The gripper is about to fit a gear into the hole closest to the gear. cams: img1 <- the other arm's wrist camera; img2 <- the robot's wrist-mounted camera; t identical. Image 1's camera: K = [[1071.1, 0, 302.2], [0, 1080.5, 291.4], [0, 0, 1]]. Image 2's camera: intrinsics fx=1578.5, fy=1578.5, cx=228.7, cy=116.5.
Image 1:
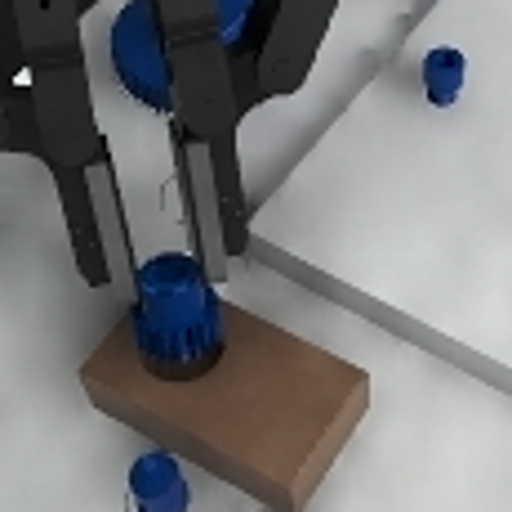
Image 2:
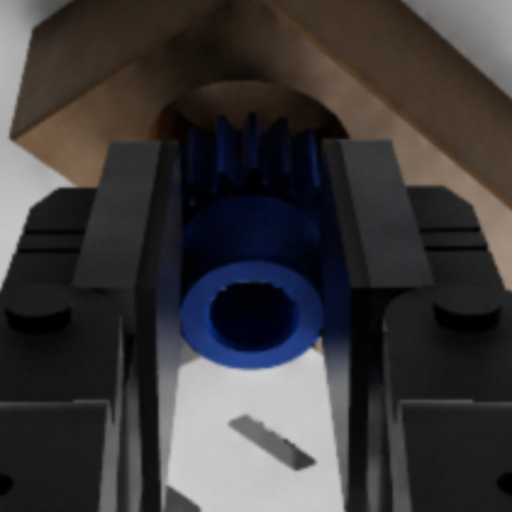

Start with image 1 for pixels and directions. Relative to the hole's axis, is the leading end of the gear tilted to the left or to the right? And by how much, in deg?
Left, 5°
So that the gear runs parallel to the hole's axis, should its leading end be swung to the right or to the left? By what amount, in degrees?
Right, 5°
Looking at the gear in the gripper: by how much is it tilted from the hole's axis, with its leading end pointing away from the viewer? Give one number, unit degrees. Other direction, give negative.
-13
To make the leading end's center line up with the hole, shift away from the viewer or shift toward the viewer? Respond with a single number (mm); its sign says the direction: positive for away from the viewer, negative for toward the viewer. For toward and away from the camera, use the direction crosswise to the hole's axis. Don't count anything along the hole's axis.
0.5
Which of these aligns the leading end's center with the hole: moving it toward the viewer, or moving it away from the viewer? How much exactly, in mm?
Away, 0.5 mm
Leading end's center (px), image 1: (178, 333)
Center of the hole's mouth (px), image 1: (181, 343)
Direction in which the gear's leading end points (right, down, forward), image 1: [0.04, 0.75, 0.66]
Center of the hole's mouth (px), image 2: (249, 152)
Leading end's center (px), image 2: (248, 194)
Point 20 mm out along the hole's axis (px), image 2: (238, 294)
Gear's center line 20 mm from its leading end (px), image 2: (251, 313)
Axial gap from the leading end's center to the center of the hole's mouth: 5.8 mm
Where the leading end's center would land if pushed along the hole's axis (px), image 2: (251, 155)
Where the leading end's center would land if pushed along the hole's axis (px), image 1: (182, 345)
